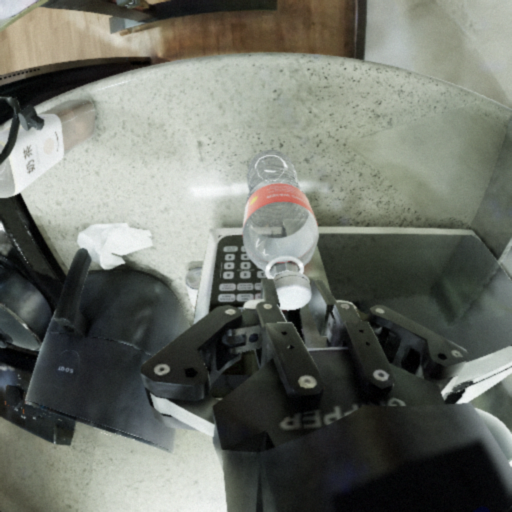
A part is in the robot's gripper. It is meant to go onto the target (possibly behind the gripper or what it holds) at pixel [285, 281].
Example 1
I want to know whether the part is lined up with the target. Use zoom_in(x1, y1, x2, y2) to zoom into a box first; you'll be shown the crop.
zoom_in(230, 250, 330, 350)
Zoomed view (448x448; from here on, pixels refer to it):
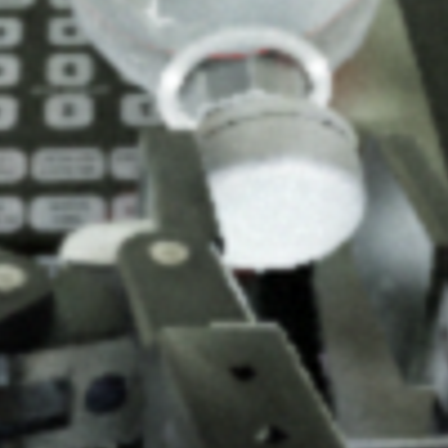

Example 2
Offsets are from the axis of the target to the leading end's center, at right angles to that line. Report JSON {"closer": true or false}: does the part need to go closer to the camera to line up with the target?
{"closer": false}

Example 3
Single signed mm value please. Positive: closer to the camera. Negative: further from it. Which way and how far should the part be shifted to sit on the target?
-2.9

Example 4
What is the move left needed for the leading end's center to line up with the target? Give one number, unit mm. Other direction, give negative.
2.3

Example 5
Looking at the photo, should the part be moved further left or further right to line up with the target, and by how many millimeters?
Further left, 2.3 mm

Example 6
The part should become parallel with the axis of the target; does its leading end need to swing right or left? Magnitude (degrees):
0°

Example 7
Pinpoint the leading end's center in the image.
(267, 158)

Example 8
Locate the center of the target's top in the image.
(249, 141)

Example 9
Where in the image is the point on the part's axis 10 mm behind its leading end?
(274, 210)

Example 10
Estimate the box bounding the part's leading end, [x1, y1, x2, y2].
[176, 94, 357, 215]

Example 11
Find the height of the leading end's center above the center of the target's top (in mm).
6.6

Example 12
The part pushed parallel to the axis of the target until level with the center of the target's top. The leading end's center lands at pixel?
(262, 126)

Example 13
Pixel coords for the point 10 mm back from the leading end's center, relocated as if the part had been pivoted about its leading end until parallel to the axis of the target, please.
(274, 209)

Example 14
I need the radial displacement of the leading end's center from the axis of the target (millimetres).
3.7
